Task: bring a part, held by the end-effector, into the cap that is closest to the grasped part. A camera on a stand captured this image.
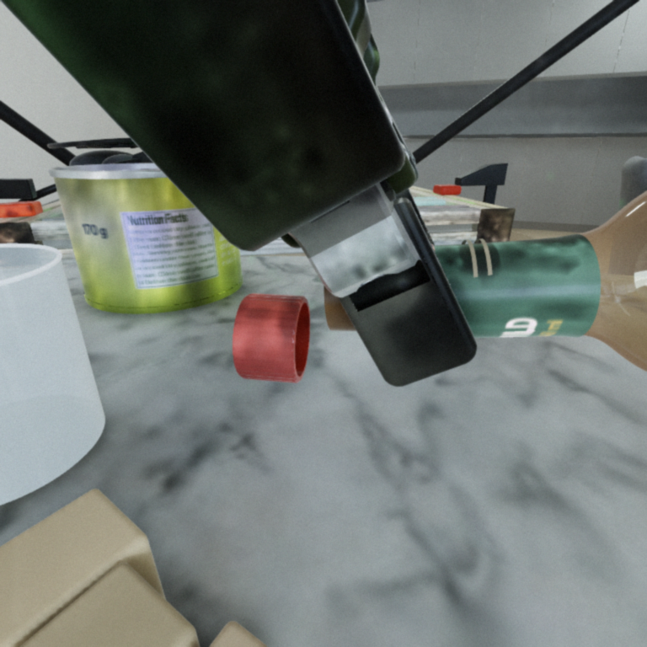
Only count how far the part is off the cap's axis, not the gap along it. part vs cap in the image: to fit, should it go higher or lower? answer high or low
low
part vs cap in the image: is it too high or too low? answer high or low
high
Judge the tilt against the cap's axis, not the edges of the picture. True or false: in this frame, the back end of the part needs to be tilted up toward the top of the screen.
False
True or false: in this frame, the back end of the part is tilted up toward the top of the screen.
True
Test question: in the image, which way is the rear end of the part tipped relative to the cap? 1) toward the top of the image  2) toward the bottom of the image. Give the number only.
1
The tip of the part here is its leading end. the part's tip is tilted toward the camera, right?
no
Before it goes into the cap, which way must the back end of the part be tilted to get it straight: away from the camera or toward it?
The back end must be tilted 2.6° away from the camera.
